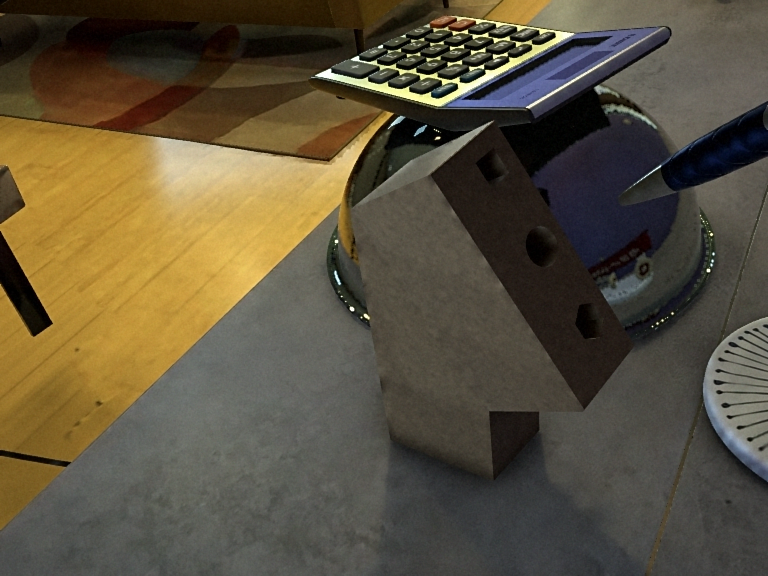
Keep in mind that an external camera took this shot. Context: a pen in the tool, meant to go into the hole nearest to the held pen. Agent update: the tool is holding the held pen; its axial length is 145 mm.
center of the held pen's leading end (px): [621, 200]
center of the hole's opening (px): [542, 246]
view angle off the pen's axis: 56°
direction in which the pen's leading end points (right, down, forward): [-0.54, 0.30, 0.79]
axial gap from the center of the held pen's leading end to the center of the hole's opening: 33 mm
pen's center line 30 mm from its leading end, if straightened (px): [726, 170]
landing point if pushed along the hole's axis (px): [532, 226]

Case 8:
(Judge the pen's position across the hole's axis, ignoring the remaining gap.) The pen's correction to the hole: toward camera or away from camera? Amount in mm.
Away from camera, 2 mm.

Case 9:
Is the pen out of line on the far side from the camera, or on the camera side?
On the camera side, 2 mm.

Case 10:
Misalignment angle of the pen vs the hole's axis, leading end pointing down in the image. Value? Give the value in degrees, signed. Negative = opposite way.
9

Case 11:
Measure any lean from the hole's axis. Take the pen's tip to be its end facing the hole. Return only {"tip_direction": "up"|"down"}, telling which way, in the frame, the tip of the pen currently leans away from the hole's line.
{"tip_direction": "down"}

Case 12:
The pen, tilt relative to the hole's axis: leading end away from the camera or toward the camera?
toward
